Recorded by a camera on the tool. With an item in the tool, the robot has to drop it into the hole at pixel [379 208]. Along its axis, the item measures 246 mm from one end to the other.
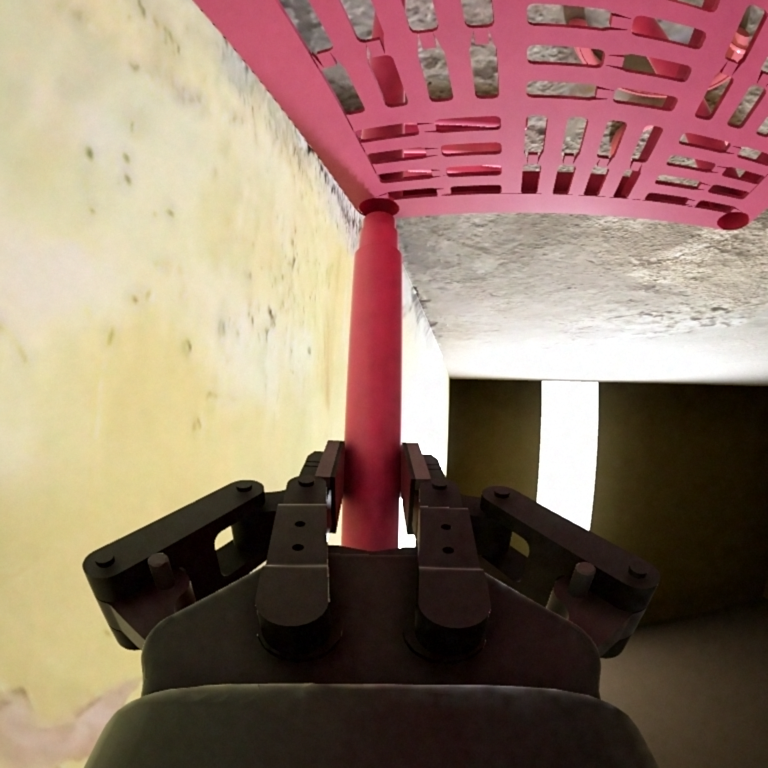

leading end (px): (379, 222)
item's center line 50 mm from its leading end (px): (376, 300)
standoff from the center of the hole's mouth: 2.8 mm
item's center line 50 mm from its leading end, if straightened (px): (375, 308)
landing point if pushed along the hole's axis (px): (379, 217)
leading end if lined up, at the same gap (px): (378, 212)
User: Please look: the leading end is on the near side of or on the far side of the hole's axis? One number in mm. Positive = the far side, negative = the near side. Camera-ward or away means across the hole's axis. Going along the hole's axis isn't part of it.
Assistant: 11.0
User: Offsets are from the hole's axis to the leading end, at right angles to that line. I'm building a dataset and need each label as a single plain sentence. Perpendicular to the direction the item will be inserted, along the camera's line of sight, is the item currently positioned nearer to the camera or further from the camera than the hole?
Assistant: It is positioned further from the camera.
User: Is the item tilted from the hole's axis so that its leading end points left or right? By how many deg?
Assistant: left, 1°
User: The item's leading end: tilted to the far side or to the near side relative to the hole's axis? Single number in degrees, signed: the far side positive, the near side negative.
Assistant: 13
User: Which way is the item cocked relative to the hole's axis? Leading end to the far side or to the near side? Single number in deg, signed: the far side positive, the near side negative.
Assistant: 13
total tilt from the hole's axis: 13°
